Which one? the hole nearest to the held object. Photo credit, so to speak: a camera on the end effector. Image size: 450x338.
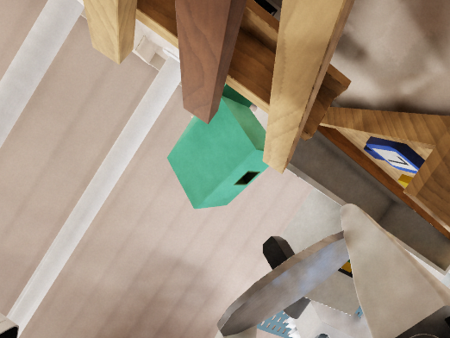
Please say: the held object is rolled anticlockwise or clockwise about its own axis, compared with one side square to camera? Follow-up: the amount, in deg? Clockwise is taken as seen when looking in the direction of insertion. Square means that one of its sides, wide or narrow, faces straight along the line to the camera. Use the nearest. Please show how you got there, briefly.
Across its leading end, its midline runs from [265, 245] to [275, 235]
Square to the camera, that would run from [263, 244] to [277, 235]
So it's rolled about 29° anticlockwise
Answer: anticlockwise, 29°

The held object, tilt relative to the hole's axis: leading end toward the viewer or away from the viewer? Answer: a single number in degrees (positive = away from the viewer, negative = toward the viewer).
13

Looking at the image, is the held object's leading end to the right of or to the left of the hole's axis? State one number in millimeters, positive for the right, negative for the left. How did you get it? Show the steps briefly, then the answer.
Leading end at [270, 240], hole at [247, 178]
Gap along the axis ≈ 35.4 mm
Pushed straight in, it lands at [236, 184]
Its miss has a component of 12.1 px to the left
Scale that way ≈ 1.83 px/mm
Offset = 12.1 / 1.83 = 6.6 mm
Answer: -6.6

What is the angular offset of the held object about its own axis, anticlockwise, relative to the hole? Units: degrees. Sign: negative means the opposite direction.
-3
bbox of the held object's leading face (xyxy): [260, 234, 280, 245]
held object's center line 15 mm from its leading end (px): [286, 265]
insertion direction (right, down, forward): [-0.54, -0.79, 0.29]
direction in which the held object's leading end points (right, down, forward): [-0.51, -0.70, 0.50]
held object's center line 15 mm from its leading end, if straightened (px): [286, 266]
